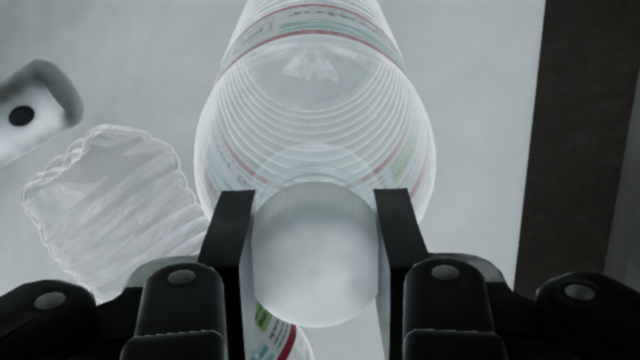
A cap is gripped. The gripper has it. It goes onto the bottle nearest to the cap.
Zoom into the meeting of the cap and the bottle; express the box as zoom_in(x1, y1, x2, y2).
zoom_in(200, 90, 470, 360)
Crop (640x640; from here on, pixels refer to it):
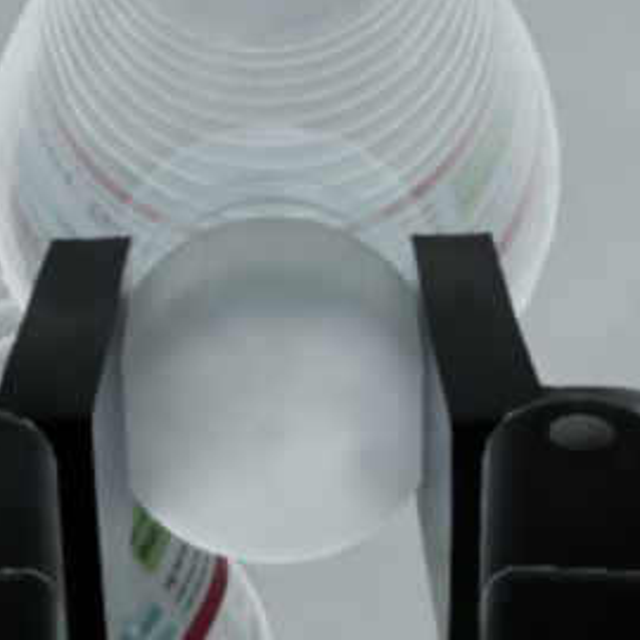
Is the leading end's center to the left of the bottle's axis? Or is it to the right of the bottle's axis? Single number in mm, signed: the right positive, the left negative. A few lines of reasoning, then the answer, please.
Leading end at (274, 363), bottle at (273, 325)
Gap along the axis ≈ 6.6 mm
Pushed straight on, it lands at (273, 327)
Its miss has a component of 0.2 px to the left
Scale that way ≈ 11.08 px/mm
Offset = 0.2 / 11.08 = 0.0 mm
Answer: 0.0
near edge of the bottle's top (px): (269, 179)
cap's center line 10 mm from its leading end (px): (273, 419)
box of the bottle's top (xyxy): [117, 181, 430, 459]
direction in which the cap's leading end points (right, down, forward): [0.00, -0.37, 0.93]
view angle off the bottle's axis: 28°
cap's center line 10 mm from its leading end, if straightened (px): (275, 423)
